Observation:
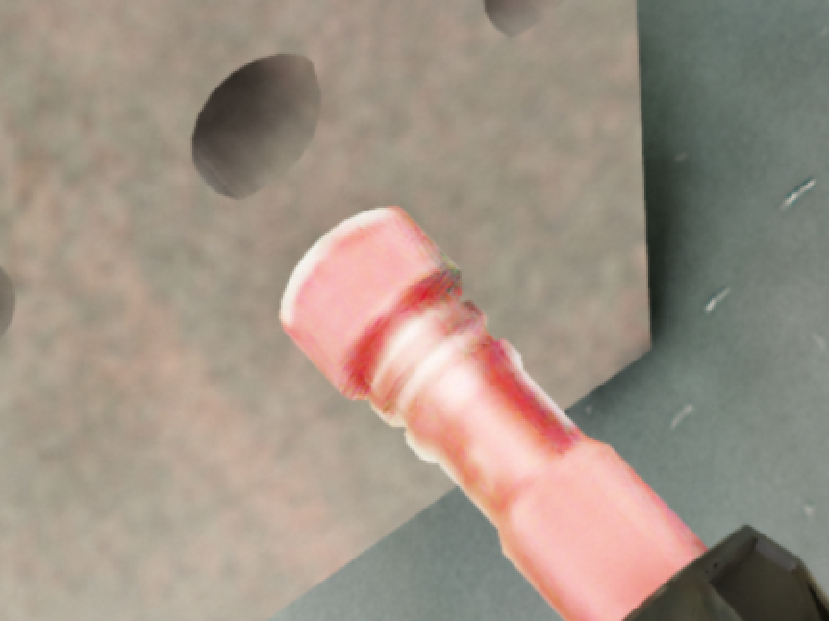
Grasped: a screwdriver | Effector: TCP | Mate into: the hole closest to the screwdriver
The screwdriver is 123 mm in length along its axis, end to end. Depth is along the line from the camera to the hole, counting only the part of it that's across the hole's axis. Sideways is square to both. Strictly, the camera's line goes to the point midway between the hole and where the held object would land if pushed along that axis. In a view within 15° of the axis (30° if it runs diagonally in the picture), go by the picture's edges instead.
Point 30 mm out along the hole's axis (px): (424, 303)
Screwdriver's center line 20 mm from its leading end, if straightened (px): (463, 406)
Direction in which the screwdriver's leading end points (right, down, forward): [-0.66, -0.70, 0.27]

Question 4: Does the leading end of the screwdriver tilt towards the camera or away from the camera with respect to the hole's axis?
Towards

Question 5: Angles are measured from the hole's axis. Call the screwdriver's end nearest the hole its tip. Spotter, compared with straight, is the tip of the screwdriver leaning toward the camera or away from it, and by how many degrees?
Toward the camera, 11.0°
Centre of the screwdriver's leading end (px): (336, 265)
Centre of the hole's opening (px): (258, 127)

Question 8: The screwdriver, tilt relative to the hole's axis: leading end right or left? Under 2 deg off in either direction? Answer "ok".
ok

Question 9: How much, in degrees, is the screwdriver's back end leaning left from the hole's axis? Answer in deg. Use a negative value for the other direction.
-0.1
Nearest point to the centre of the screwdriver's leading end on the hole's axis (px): (385, 261)
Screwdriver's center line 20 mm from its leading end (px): (477, 419)

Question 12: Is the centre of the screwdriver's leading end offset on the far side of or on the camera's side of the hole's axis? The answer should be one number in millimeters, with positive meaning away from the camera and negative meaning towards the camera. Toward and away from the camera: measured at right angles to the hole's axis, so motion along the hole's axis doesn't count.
-4

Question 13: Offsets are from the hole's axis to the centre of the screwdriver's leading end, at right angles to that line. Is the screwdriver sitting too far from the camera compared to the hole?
No
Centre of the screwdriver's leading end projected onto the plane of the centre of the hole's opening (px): (210, 126)
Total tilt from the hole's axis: 11.0 deg
